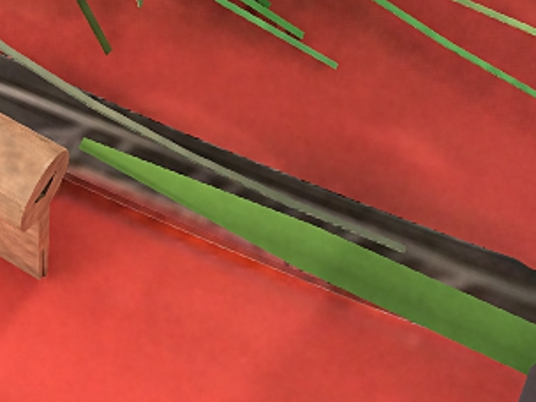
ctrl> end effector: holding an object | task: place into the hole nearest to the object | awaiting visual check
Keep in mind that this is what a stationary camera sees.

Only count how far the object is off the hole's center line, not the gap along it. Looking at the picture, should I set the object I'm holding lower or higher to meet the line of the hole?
lower

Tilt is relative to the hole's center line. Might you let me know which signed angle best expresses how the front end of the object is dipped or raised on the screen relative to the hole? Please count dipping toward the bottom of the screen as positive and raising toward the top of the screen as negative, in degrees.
+4°

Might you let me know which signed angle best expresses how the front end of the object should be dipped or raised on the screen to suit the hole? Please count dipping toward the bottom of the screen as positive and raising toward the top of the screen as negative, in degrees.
-4°

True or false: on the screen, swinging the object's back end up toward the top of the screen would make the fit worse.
True
